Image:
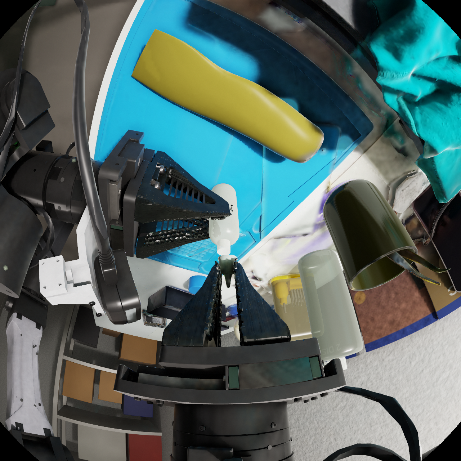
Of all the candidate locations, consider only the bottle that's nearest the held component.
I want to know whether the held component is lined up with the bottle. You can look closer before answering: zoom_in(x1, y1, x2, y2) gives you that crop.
zoom_in(170, 210, 270, 310)
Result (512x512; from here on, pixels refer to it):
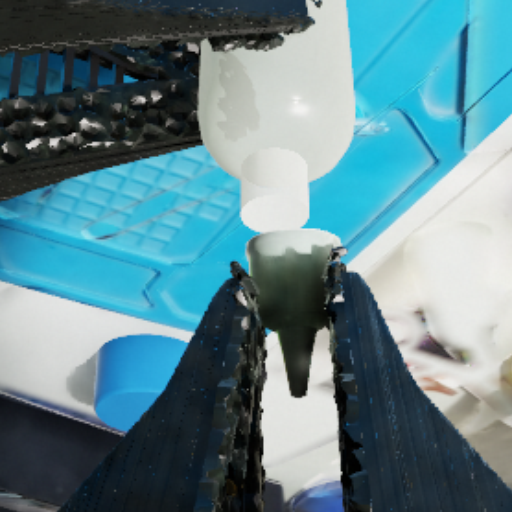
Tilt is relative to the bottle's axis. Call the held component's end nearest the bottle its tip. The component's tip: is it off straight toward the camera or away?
Toward, by 14.1°.
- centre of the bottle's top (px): [274, 215]
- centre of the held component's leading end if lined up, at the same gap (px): [275, 243]
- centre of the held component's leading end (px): [293, 244]
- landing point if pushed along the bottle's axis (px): [292, 216]
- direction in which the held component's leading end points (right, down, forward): [-0.04, -0.89, 0.45]
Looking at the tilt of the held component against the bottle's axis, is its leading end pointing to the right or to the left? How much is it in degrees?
0.7 deg left
